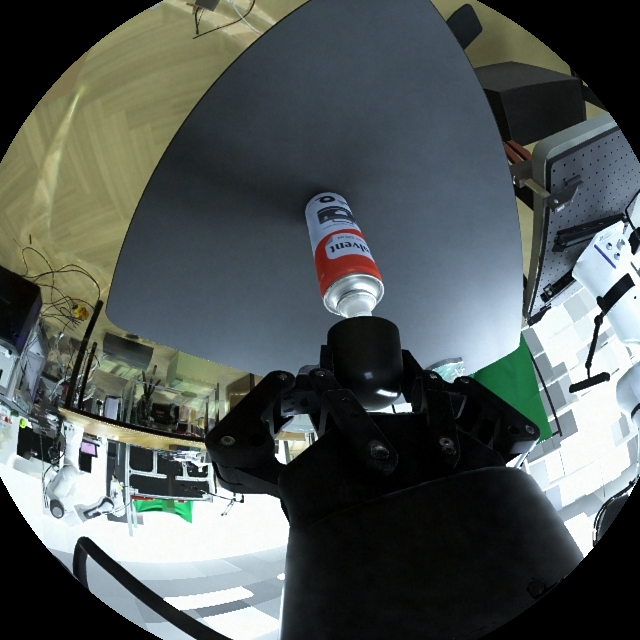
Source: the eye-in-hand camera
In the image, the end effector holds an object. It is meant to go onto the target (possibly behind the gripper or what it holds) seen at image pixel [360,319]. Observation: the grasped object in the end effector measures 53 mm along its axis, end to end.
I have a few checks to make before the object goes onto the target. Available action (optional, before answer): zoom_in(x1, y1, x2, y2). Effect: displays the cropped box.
zoom_in(280, 280, 440, 440)
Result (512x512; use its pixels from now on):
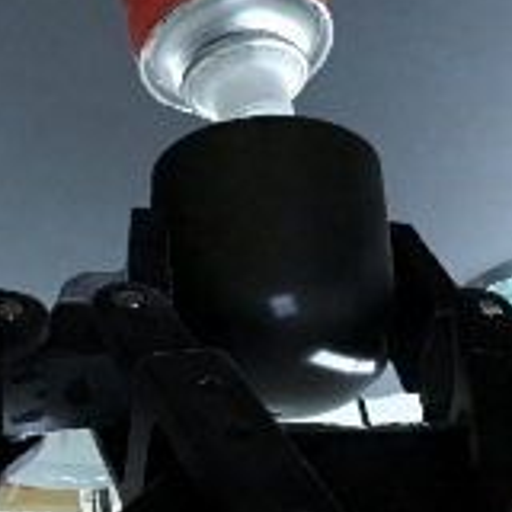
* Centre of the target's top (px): [258, 127]
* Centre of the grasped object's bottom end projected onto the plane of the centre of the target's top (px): [252, 128]
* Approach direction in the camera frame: [-0.14, -0.81, 0.57]
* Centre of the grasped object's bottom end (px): [266, 180]
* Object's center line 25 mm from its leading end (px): [270, 283]
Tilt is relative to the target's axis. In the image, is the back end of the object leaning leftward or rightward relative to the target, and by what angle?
Leftward, 11°
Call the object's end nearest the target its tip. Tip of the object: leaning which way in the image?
Right
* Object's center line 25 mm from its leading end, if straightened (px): [293, 280]
